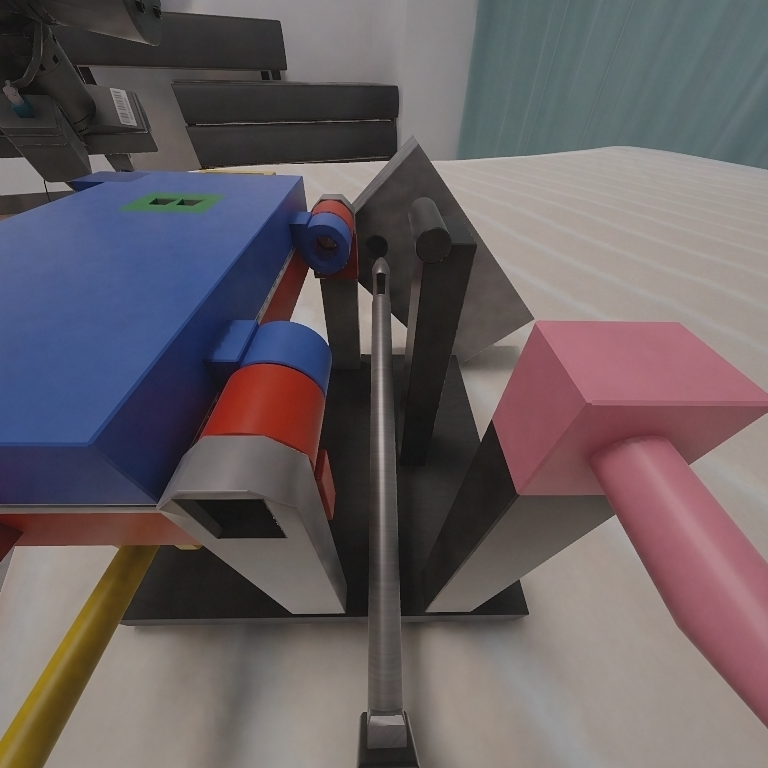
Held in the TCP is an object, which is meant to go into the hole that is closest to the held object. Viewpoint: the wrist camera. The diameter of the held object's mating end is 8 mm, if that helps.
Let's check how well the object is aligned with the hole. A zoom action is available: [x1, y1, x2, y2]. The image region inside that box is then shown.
[340, 200, 450, 310]
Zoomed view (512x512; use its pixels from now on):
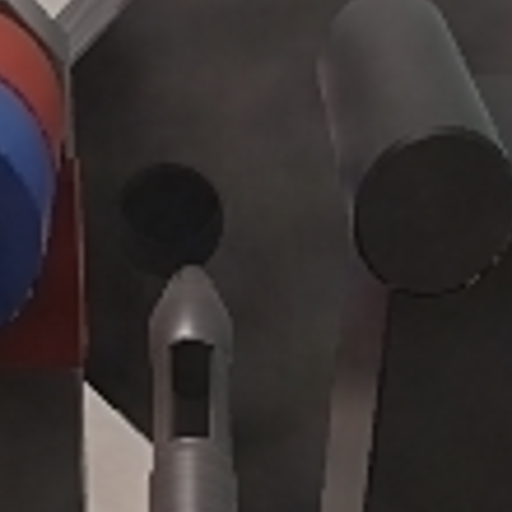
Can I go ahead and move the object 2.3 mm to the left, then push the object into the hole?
Not yet. Tilt the object's back end 15° nearer to the camera, pivoting on its leading end. Then make that move, and guide it straight in.
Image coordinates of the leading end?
(190, 280)
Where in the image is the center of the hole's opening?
(168, 221)
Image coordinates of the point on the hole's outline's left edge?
(112, 221)
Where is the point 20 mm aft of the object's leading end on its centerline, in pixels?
(191, 421)
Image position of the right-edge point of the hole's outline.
(224, 222)
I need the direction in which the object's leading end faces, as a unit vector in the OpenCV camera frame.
[-0.01, -0.87, 0.49]
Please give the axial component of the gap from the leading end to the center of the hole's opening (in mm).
16.4
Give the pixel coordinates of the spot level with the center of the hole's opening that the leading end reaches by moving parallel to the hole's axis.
(189, 217)
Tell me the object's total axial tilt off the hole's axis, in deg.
15
